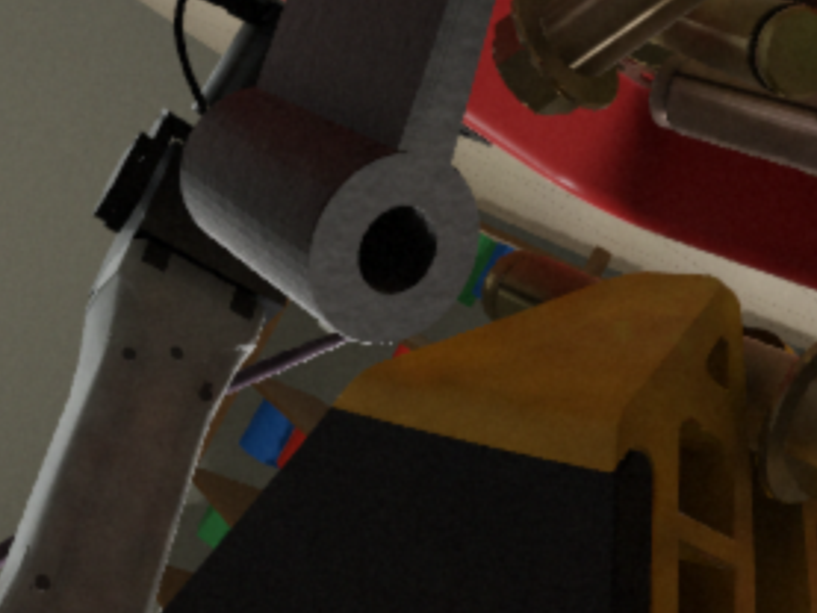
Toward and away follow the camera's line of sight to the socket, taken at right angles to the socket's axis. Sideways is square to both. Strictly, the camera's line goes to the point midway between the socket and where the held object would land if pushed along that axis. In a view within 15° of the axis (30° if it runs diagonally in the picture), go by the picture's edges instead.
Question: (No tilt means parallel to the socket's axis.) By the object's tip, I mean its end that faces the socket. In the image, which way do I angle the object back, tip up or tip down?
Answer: Tip up
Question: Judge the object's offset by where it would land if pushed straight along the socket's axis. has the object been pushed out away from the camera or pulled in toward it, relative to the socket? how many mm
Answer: pulled in toward the camera, 4.2 mm
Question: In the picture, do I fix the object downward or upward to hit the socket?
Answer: Fix it downward in the picture.
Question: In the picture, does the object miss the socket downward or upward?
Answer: It misses upward in the picture.
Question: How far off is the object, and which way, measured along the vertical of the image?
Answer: 3.2 mm toward the top
